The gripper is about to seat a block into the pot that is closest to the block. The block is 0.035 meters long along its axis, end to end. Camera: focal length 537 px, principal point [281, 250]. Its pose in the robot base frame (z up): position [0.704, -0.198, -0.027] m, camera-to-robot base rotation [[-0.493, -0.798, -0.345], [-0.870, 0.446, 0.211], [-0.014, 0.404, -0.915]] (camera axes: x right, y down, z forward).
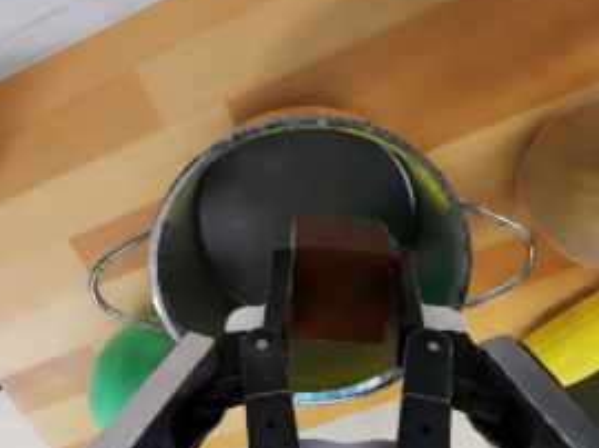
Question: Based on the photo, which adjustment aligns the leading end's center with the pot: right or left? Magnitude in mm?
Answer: 10.5 mm left
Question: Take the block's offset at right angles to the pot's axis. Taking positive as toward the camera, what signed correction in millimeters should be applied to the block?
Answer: -8.5 mm
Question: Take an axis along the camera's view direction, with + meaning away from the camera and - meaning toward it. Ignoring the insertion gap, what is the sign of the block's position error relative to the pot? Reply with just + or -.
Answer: -
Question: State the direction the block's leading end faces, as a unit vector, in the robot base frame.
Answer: [-0.01, 0.00, -1.00]
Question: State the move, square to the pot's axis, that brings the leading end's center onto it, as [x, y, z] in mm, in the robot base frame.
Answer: [-4.0, 12.9, 0.0]
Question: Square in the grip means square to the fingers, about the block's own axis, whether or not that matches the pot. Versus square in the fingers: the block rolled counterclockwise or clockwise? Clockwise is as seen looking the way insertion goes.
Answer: Clockwise
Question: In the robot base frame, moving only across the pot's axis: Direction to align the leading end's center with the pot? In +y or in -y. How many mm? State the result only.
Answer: 12.9 mm +y
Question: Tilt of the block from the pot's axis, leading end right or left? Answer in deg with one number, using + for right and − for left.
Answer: 0
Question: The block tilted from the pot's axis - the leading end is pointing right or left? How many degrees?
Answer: 0 deg
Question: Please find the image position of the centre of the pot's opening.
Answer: [309, 278]
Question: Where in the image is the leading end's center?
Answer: [333, 256]
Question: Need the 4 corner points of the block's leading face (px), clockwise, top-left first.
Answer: [294, 210], [384, 220], [369, 299], [284, 291]
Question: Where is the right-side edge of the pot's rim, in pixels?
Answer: [463, 260]
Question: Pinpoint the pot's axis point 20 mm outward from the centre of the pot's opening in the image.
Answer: [310, 302]
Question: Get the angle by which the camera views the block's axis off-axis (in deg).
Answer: 24
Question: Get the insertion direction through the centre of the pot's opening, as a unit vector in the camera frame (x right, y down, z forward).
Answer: [0.01, -0.40, 0.91]
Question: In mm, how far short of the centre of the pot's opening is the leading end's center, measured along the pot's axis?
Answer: 0.7 mm
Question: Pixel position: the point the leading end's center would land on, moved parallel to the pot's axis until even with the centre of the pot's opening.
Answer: [333, 256]
